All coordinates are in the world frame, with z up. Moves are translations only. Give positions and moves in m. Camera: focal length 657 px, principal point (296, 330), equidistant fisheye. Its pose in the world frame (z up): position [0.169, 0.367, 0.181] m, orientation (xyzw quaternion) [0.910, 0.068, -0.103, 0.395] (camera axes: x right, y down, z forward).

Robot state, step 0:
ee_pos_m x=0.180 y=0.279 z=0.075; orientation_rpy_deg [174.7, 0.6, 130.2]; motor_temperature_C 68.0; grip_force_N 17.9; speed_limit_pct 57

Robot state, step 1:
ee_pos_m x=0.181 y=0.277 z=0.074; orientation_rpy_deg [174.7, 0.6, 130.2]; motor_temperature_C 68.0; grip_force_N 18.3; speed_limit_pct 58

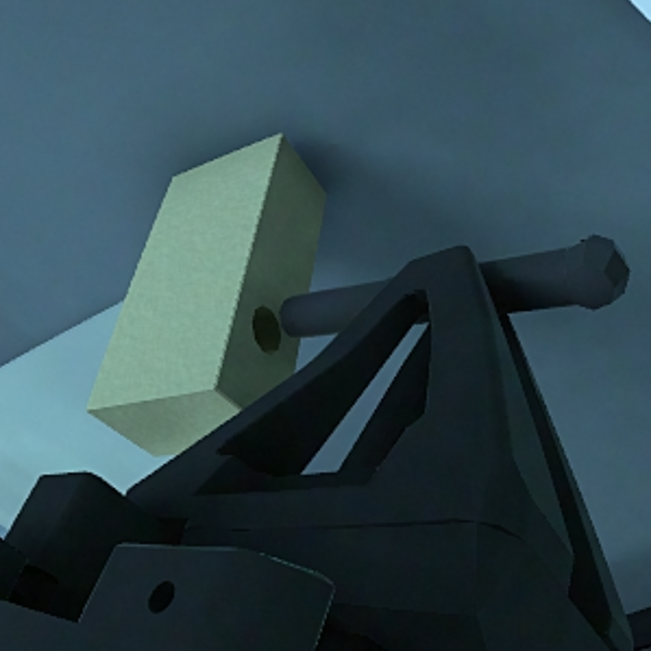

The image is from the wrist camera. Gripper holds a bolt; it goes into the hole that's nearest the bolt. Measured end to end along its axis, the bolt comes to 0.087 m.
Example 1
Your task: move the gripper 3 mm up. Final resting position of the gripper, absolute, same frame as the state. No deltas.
x=0.181 y=0.277 z=0.077

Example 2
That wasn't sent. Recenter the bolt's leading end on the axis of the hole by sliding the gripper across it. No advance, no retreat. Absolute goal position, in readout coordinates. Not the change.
x=0.181 y=0.277 z=0.077

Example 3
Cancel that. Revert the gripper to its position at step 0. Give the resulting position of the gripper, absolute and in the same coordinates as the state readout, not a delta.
x=0.180 y=0.279 z=0.075
